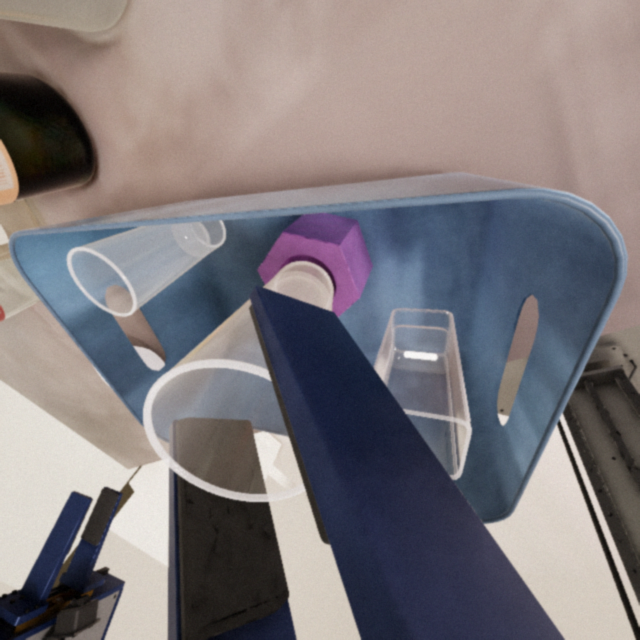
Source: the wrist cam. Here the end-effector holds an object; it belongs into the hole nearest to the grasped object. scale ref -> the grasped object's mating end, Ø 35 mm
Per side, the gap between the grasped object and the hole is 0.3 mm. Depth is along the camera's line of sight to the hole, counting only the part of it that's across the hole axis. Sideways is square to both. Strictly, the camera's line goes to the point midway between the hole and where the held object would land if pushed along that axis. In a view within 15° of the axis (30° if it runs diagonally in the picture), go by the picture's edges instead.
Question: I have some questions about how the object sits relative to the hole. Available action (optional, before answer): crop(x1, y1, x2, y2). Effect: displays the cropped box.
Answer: crop(60, 210, 420, 570)
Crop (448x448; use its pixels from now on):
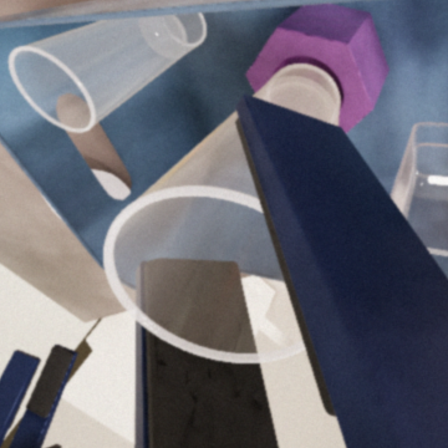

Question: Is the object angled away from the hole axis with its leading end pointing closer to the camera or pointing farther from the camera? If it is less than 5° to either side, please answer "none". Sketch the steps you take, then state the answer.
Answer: If it were straight, the object would be seen about 37° from end-on
It's seen about 22° from end-on
Its tail end leans 37 - 22 = 15° closer to the camera, so its leading end points farther from the camera
=> Farther

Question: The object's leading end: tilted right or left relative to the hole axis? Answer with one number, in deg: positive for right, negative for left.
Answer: -4

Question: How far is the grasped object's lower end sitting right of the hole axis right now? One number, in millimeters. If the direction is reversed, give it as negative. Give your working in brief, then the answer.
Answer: Leading end at (303, 100), hole at (306, 91)
Gap along the axis ≈ 6.8 mm
Pushed straight in, it lands at (308, 92)
Its miss has a component of 1.9 px right
Scale that way ≈ 2.16 px/mm
Offset = 1.9 / 2.16 = 0.9 mm
=> 0.9
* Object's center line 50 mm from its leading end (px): (279, 152)
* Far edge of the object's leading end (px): (283, 127)
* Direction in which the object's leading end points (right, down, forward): [0.11, -0.43, 0.89]
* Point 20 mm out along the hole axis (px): (290, 114)
